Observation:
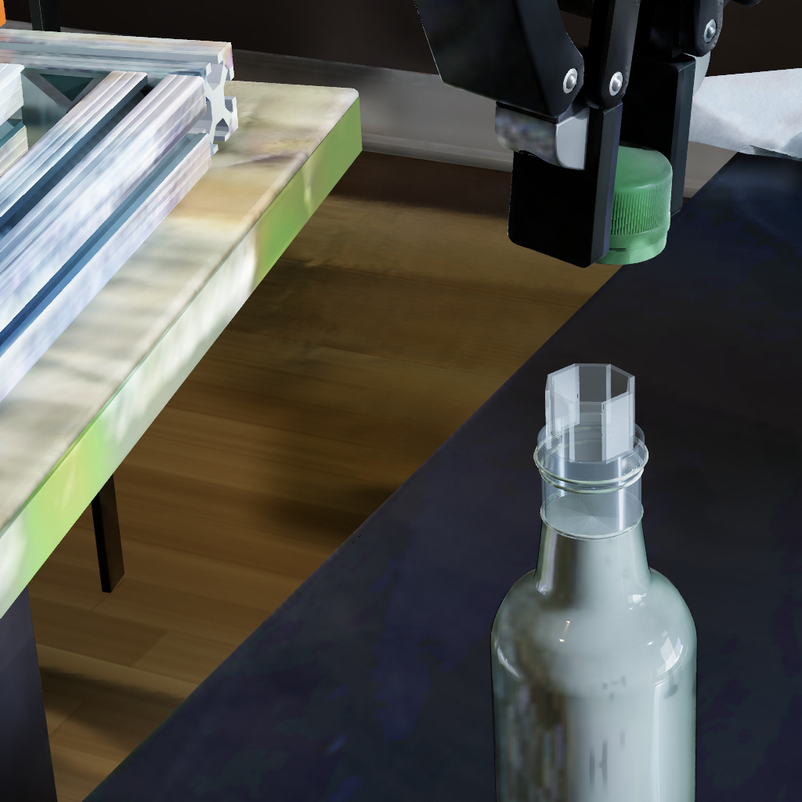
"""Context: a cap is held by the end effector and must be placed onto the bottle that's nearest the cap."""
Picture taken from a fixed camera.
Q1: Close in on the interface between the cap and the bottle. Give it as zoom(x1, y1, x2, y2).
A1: zoom(450, 140, 730, 420)
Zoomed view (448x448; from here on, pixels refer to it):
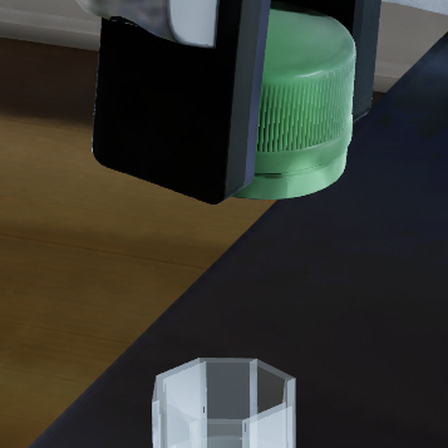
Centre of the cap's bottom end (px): [253, 158]
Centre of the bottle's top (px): [223, 390]
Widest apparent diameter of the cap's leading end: 182 px
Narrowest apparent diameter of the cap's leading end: 81 px
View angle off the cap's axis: 63°
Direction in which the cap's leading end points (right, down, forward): [-0.02, 0.86, 0.51]
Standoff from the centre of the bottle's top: 30.1 mm
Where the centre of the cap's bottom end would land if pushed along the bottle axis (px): [255, 353]
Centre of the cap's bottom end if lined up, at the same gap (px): [221, 192]

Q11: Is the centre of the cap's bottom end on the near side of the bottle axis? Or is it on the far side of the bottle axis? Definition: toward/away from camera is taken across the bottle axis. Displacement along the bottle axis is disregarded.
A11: Far side

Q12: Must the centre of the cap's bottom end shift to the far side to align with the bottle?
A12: No

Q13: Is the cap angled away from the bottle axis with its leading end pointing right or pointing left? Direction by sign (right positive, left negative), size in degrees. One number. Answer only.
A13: -4

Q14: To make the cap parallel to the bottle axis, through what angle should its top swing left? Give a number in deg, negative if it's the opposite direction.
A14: +4

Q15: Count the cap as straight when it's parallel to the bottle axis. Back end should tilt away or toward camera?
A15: away

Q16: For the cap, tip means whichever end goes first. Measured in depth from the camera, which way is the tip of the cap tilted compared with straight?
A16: Away from the camera

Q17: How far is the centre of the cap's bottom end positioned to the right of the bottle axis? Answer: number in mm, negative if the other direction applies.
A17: +4.5

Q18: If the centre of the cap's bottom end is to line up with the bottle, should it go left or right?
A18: Left
